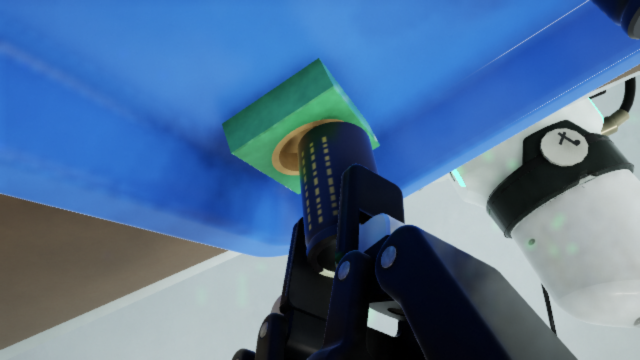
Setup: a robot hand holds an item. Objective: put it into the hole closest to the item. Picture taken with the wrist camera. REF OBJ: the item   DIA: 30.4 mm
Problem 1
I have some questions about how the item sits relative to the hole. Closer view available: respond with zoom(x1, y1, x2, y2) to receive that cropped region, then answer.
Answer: zoom(260, 60, 430, 230)
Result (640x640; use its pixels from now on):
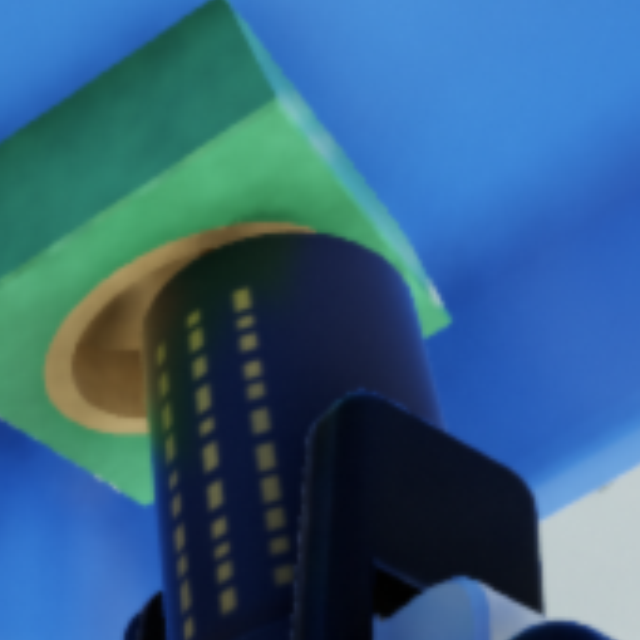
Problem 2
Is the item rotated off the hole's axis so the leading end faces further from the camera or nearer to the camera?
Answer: Further
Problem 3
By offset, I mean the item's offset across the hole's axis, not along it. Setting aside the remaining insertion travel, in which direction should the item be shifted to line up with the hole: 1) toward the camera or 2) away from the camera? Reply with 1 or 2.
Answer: 2
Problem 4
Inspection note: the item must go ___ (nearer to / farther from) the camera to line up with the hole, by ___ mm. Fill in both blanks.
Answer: Farther from, 5 mm
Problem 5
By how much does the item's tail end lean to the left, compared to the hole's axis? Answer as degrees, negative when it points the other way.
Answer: +11.5
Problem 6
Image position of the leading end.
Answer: (277, 329)
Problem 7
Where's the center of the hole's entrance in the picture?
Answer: (202, 335)
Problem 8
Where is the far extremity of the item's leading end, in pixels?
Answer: (308, 415)
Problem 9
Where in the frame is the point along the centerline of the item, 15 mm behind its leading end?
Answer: (295, 432)
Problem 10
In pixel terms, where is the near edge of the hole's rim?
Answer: (166, 264)
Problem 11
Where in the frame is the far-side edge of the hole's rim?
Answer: (233, 397)
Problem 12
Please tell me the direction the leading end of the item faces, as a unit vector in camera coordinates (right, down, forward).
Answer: [-0.10, -0.76, 0.64]
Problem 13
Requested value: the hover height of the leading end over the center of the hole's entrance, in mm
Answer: 7 mm
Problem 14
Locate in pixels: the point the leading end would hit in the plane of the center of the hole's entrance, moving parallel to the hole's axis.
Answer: (256, 283)
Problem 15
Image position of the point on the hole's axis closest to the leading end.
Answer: (222, 381)
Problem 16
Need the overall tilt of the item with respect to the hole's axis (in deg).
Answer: 17.3°
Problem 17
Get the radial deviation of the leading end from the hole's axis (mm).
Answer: 10 mm
